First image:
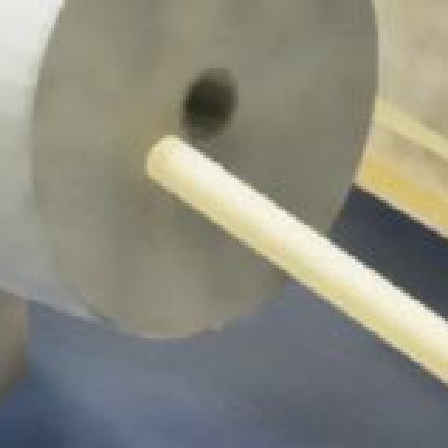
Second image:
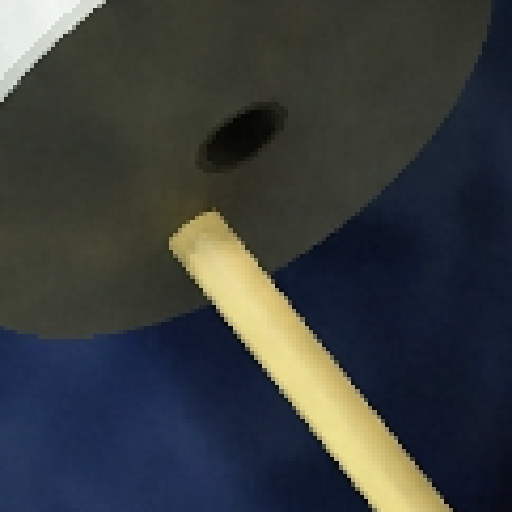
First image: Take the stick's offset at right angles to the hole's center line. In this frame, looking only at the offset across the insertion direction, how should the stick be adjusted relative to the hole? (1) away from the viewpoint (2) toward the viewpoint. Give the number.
1
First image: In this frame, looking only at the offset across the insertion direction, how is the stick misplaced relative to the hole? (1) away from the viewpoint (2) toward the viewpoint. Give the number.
2
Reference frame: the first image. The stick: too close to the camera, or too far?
Too close
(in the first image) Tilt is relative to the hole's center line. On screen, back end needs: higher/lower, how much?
Higher, 14°
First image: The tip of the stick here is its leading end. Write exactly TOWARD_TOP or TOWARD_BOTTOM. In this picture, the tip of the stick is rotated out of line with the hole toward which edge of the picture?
TOWARD_TOP
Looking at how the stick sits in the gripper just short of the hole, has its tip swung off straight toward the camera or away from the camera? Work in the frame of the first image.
Its tip has swung 8° toward the camera.
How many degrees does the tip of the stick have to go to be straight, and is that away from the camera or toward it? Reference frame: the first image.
8°, away from the camera
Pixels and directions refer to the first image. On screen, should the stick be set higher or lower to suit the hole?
higher
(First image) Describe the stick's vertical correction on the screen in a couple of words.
Move it up
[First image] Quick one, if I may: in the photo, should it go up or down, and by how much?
Up, 5.2 mm
